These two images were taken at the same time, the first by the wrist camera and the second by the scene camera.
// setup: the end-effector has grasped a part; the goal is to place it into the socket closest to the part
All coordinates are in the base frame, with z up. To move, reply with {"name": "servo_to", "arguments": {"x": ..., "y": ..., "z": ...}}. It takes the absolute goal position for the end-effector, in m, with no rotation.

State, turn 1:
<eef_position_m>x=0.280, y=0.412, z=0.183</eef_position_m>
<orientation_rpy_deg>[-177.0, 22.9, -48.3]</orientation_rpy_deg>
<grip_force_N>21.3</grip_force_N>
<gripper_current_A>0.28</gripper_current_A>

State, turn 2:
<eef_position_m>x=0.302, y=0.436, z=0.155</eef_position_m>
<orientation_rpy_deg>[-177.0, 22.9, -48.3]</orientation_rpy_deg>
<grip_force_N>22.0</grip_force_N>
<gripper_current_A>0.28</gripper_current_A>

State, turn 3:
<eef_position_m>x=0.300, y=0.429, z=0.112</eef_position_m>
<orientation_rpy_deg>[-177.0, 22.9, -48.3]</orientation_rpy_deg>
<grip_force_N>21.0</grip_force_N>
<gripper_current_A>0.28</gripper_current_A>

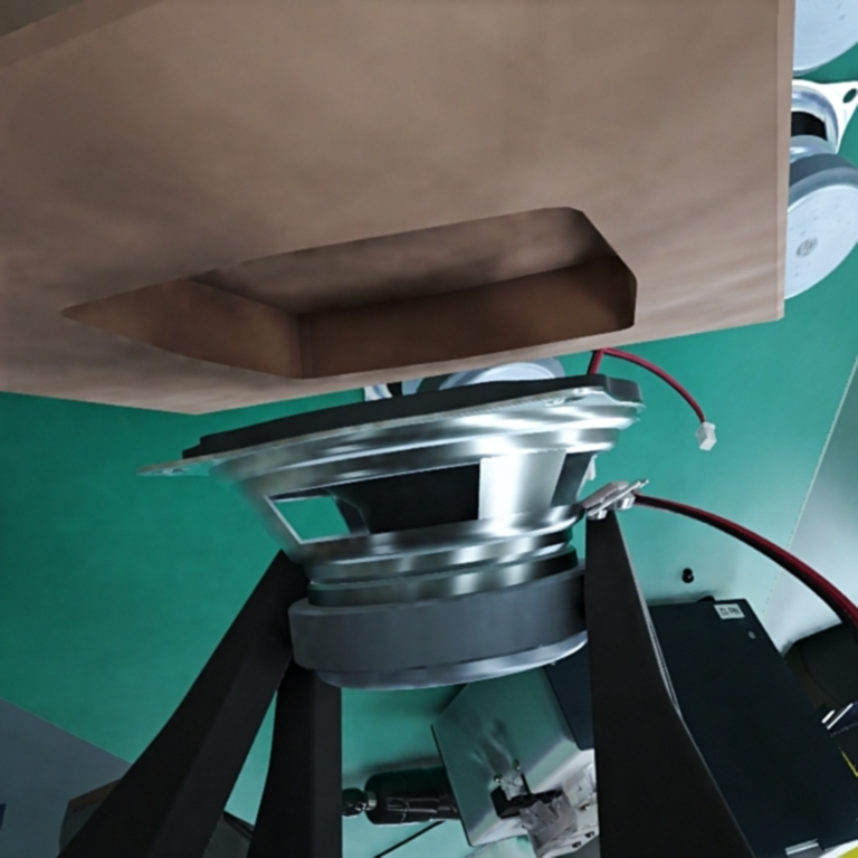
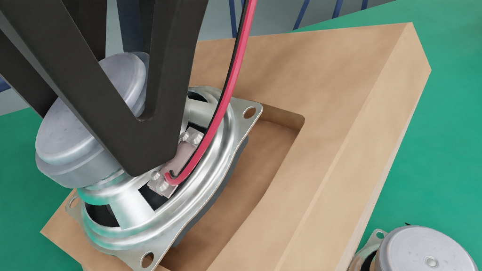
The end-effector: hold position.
{"name": "servo_to", "arguments": {"x": 0.300, "y": 0.429, "z": 0.112}}

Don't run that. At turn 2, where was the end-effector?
x=0.302, y=0.436, z=0.155
